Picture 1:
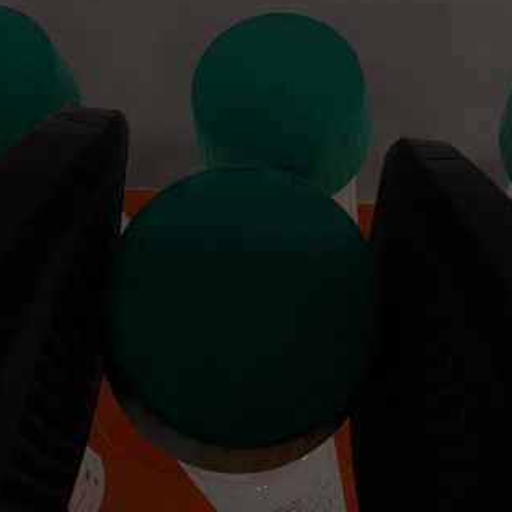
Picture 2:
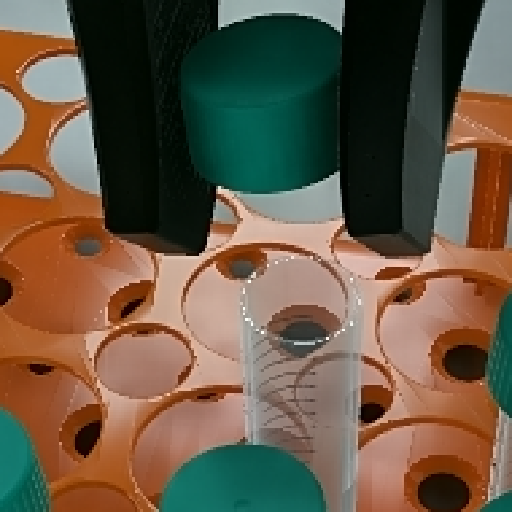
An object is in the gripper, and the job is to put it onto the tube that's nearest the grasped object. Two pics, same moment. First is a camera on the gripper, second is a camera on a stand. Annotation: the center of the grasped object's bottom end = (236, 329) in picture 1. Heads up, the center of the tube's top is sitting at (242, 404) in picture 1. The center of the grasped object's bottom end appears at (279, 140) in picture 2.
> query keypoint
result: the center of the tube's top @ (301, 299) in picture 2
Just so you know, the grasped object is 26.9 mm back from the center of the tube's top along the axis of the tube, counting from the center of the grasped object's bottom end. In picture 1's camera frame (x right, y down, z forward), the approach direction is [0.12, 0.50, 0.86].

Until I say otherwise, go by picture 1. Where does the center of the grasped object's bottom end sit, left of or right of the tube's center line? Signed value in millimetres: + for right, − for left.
2.5

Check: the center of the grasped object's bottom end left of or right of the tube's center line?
Right

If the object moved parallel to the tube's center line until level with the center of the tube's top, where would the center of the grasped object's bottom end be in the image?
(268, 407)

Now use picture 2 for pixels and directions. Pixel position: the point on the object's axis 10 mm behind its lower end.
(264, 67)

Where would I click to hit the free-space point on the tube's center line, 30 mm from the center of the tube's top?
(300, 122)

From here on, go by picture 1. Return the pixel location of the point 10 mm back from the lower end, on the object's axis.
(243, 301)

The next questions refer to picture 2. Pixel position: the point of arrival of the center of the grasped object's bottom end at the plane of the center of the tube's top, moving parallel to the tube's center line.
(282, 296)

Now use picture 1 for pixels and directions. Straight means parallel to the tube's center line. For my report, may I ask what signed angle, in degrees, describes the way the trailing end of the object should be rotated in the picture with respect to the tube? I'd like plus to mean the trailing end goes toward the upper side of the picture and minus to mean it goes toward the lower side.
+5°

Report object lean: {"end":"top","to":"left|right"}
{"end":"top","to":"right"}

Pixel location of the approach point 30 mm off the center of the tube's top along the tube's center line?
(199, 313)

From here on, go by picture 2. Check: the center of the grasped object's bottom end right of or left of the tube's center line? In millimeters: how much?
2.5 mm left

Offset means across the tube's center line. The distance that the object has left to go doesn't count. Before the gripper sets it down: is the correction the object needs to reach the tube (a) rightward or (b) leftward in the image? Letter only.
a
